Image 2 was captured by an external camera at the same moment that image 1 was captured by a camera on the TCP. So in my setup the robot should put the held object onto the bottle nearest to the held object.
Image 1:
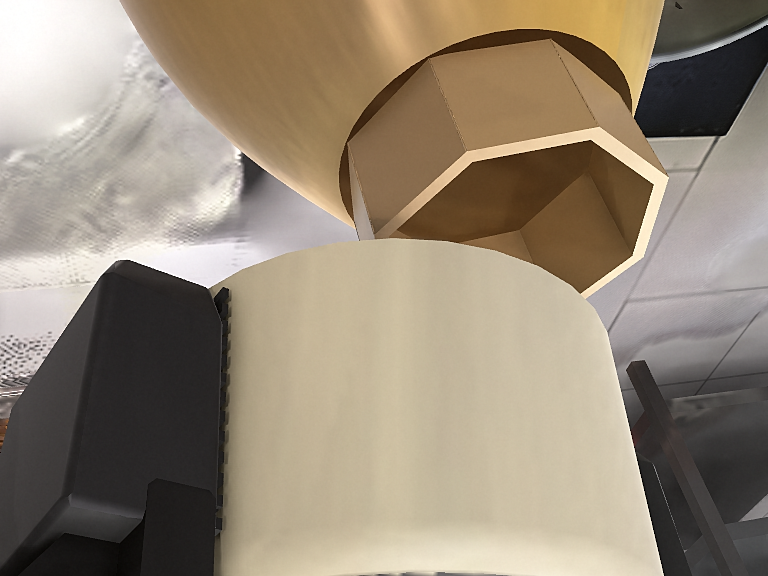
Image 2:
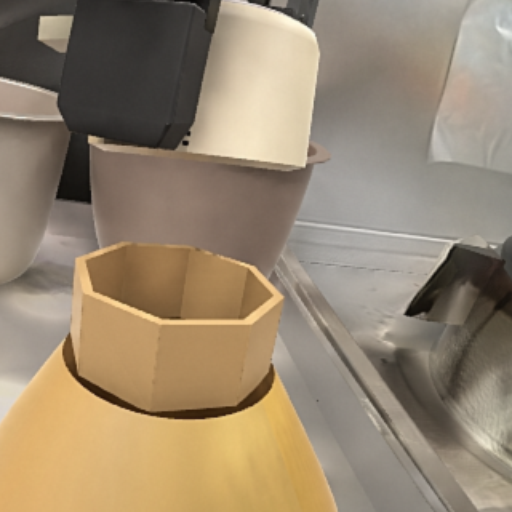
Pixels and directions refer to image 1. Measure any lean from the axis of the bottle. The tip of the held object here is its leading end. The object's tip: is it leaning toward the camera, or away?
away
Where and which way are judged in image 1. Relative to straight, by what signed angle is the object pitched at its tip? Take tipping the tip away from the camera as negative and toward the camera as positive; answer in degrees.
-3°
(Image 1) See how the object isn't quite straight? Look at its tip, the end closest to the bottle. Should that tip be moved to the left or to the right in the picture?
Left
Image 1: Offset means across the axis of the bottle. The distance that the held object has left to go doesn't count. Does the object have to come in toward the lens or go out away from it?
out
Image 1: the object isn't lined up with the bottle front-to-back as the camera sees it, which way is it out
forward, toward the camera
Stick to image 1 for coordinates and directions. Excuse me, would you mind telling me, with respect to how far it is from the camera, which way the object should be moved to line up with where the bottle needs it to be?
Farther from the camera
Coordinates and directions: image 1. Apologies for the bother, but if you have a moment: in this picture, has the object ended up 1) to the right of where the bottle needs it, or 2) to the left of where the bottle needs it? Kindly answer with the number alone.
2
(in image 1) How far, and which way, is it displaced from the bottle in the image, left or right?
15.3 mm left
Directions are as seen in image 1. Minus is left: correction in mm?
15.3 mm
